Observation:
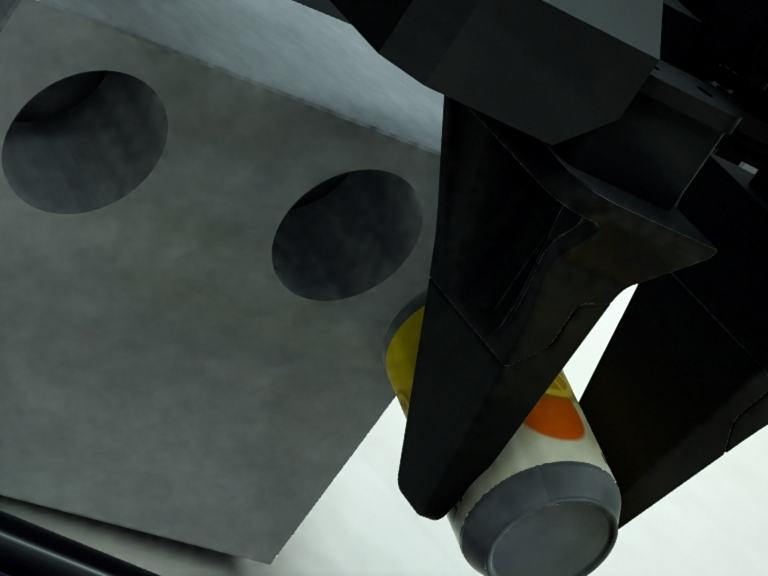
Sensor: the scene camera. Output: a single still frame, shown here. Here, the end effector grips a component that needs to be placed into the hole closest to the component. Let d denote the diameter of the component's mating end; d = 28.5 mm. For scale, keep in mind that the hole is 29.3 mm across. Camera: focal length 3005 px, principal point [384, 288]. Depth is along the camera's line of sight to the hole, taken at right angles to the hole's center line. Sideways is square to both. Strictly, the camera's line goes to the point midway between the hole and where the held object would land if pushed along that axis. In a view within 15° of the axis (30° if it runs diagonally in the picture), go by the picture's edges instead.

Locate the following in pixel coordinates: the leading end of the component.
[455, 330]
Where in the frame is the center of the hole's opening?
[347, 236]
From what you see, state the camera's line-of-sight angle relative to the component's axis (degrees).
49
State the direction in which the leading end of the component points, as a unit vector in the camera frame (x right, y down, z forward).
[-0.28, -0.68, 0.68]
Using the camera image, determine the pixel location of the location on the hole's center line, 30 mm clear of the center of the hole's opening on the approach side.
[410, 339]
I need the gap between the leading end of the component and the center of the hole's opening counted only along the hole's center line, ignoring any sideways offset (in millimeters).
22.3
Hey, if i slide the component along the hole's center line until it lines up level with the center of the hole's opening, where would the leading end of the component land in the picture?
[408, 255]
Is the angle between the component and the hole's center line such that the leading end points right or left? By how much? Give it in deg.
6 degrees right
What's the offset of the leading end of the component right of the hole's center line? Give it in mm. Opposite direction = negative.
7.5
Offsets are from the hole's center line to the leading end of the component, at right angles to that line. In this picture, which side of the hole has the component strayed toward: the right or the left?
It has strayed toward the right.
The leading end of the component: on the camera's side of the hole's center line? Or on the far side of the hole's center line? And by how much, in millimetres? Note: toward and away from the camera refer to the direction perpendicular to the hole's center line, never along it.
12.2 mm to the far side
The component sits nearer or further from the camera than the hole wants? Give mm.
Further, 12.2 mm.
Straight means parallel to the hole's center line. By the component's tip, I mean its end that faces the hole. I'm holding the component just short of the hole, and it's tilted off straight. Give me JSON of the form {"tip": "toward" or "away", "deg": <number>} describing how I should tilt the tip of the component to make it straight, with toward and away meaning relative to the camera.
{"tip": "away", "deg": 2}
